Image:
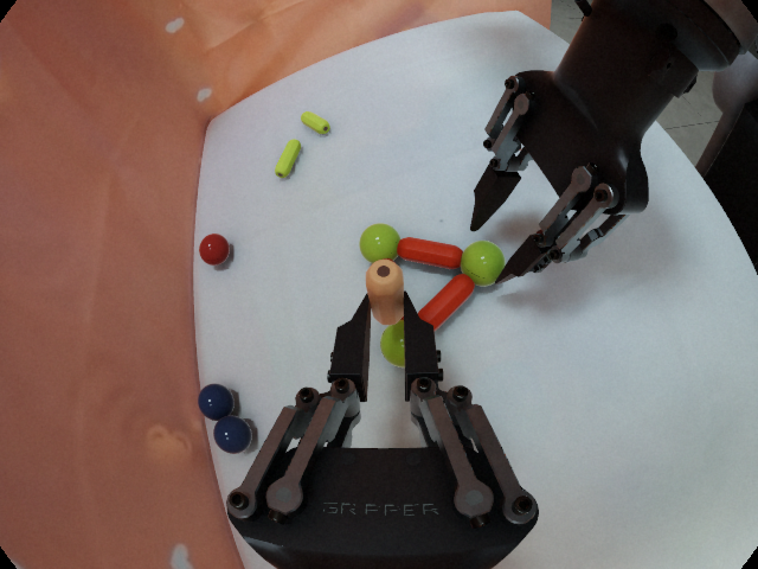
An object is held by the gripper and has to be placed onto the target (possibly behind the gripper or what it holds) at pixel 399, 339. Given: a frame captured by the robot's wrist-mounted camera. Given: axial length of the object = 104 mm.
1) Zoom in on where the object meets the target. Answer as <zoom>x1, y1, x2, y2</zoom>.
<zoom>320, 270, 440, 390</zoom>
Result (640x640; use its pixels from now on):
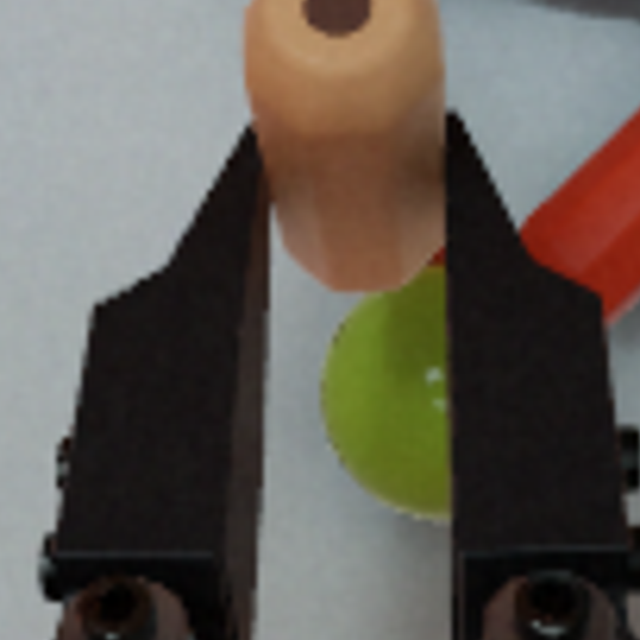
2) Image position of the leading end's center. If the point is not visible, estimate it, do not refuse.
(375, 319)
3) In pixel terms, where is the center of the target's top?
(422, 370)
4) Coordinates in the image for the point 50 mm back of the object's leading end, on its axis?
(353, 145)
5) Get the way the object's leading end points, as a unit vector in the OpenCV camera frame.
[0.08, 0.47, 0.88]
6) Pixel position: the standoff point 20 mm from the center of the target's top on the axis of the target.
(388, 339)
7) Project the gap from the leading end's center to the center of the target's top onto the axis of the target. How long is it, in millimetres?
Hard to tell from this far: probably 0 to 19 mm. A closer look would help.
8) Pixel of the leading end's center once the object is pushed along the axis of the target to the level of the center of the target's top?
(380, 324)
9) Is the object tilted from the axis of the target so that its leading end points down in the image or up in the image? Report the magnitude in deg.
Down, 8 deg
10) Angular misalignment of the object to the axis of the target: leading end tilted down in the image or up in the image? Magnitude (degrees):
Down, 8 deg
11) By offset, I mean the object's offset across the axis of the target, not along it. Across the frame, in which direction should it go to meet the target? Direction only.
right
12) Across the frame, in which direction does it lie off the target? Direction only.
left
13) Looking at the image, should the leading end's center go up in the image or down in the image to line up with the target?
Down
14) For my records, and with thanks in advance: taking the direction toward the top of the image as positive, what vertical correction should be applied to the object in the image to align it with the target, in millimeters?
-6 mm
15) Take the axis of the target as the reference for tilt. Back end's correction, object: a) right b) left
b
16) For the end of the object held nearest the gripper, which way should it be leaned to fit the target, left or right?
left
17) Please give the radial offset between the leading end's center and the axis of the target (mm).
8 mm
